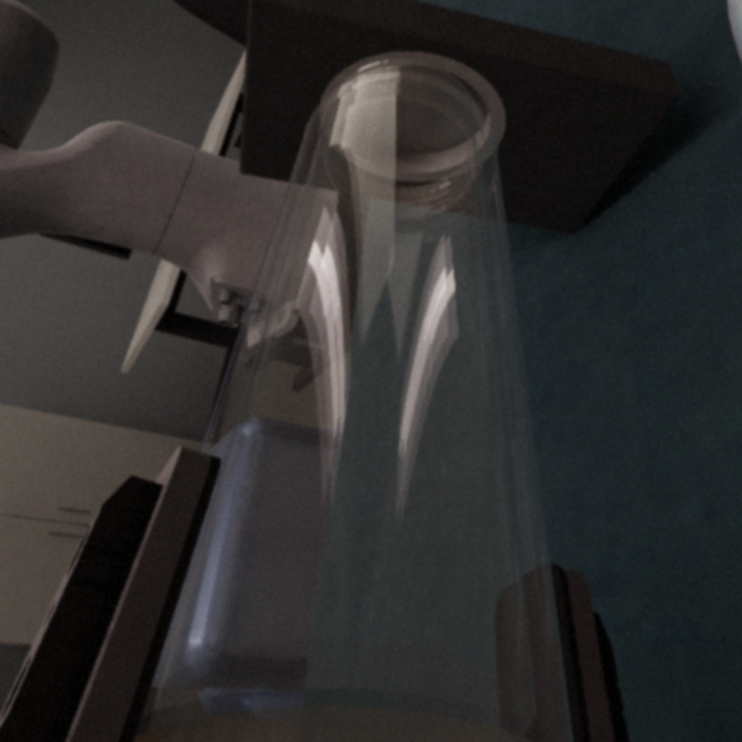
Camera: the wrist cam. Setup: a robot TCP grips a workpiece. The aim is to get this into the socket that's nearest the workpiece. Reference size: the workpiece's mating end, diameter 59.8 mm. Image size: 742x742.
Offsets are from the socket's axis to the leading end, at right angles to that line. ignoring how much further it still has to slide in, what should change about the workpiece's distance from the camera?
make it farther

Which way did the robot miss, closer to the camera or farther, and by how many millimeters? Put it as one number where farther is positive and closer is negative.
-6.3 mm

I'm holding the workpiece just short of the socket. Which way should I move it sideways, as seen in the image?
Right.

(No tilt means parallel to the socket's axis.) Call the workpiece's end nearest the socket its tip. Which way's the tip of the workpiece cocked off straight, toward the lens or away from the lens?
Away

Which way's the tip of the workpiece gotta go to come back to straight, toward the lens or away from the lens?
Toward
